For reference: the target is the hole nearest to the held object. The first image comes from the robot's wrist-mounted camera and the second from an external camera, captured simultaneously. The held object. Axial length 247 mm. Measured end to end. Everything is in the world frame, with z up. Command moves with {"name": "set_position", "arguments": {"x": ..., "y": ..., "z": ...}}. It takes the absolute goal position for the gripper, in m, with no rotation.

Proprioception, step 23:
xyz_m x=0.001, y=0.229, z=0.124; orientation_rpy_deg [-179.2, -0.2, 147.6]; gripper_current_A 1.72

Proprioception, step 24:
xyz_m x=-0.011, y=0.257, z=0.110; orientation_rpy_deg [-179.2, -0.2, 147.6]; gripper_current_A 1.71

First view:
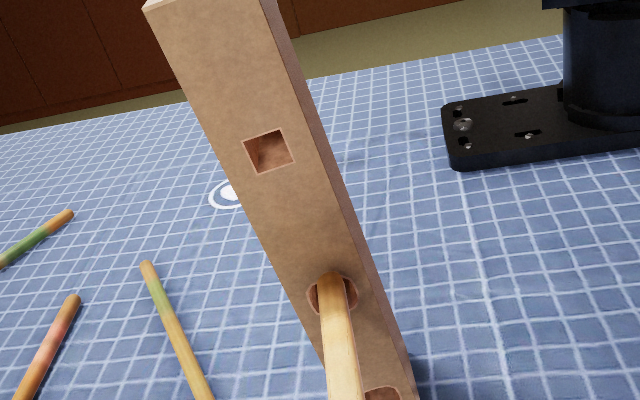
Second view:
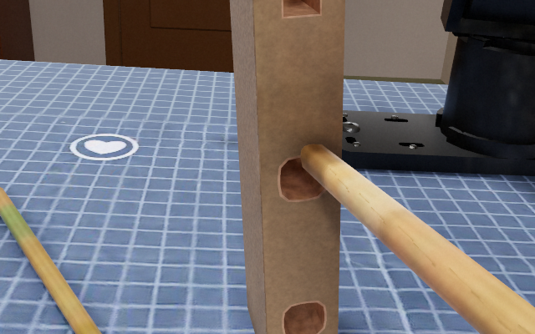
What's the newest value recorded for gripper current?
1.71 A
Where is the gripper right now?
x=-0.011, y=0.257, z=0.110
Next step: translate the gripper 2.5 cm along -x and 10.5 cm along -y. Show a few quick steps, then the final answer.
Now at x=-0.011, y=0.257, z=0.110
Move by x=-0.025, y=-0.105, z=0.000
x: -0.011 - 0.025 = -0.036
y: 0.257 - 0.105 = 0.152
z: 0.110 + 0.000 = 0.110
So: {"name": "set_position", "arguments": {"x": -0.036, "y": 0.152, "z": 0.110}}
